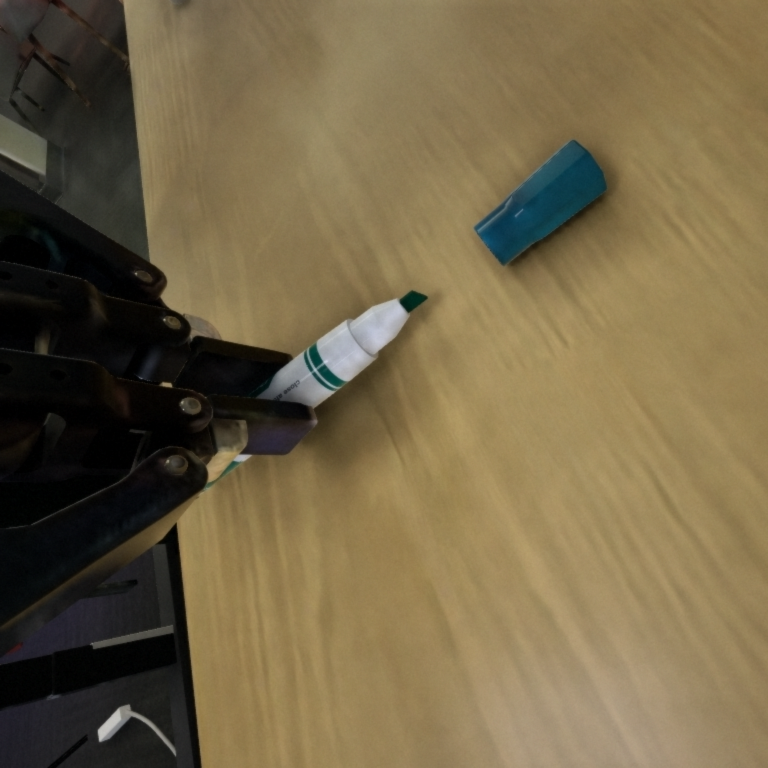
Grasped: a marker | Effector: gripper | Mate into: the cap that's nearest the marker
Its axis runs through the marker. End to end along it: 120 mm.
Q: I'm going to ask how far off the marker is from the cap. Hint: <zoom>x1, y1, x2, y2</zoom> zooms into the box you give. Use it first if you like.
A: <zoom>360, 180, 540, 360</zoom>
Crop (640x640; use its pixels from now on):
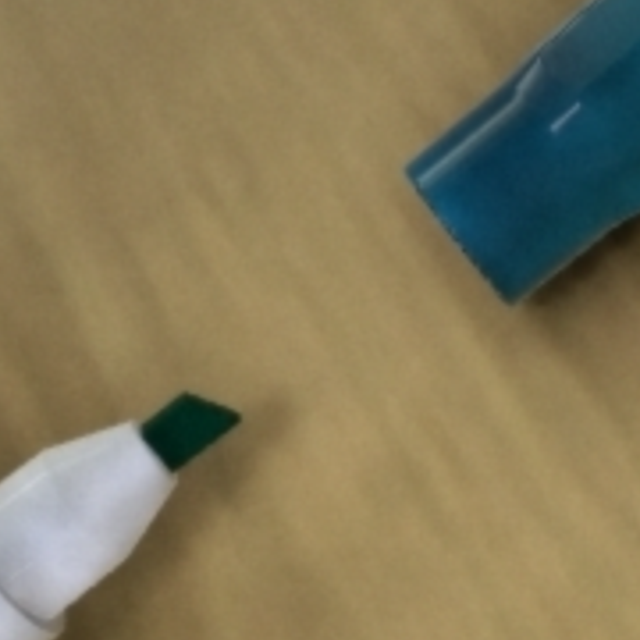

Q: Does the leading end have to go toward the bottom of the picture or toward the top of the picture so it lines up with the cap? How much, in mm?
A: down, 1.4 mm

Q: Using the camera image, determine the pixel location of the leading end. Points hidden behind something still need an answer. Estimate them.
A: (231, 405)

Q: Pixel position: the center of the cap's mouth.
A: (455, 239)

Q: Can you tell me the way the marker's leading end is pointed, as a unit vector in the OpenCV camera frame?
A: [0.77, -0.55, -0.32]

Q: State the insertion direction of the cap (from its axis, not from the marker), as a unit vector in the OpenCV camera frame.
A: [0.75, -0.58, -0.33]

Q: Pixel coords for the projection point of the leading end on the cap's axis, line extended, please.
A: (242, 416)

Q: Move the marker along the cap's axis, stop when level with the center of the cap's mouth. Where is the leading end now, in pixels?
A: (445, 226)
